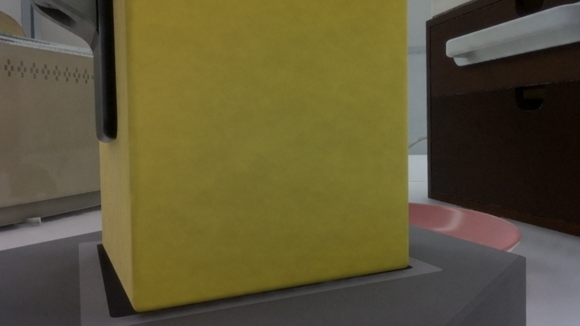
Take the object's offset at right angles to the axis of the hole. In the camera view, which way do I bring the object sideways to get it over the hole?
To the left
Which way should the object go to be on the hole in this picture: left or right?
left
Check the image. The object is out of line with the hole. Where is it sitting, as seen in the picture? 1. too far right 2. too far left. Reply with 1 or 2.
1
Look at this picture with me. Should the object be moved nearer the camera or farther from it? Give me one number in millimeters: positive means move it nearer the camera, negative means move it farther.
-4.4 mm
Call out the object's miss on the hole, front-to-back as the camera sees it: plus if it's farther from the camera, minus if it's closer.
-4.4 mm
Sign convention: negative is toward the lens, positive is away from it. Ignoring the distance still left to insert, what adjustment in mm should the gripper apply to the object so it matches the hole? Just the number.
4.4
